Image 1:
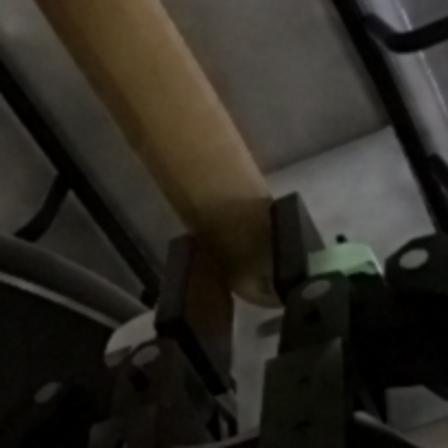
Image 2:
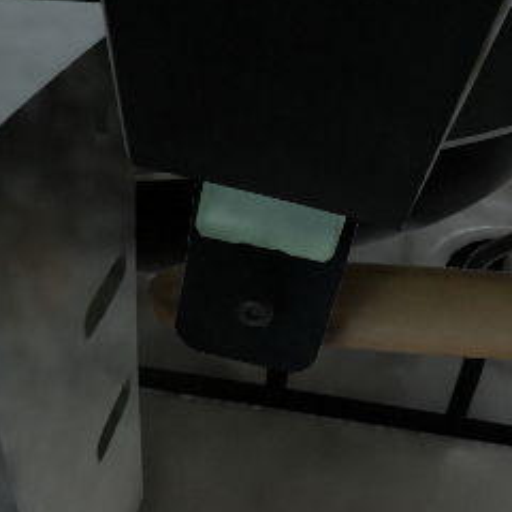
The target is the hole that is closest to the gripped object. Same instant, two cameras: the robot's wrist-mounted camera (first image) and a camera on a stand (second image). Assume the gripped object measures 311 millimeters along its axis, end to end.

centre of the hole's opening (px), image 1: (294, 319)
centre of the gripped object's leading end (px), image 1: (281, 299)
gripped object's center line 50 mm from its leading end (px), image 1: (191, 157)
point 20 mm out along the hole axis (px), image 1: (262, 262)
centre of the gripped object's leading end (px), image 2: (152, 294)
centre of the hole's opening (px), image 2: (106, 293)
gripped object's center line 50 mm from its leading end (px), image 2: (443, 306)
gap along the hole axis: 8.8 mm
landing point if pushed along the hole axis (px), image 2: (105, 285)
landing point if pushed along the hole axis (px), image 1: (294, 323)
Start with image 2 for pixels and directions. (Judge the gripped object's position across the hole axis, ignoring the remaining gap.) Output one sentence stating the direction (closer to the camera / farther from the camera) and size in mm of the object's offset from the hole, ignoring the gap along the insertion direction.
The object is 1.2 mm closer to the camera.
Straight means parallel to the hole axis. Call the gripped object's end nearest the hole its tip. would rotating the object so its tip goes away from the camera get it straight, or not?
no
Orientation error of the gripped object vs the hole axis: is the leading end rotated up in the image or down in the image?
down
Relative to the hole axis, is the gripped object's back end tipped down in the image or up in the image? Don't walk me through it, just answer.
up
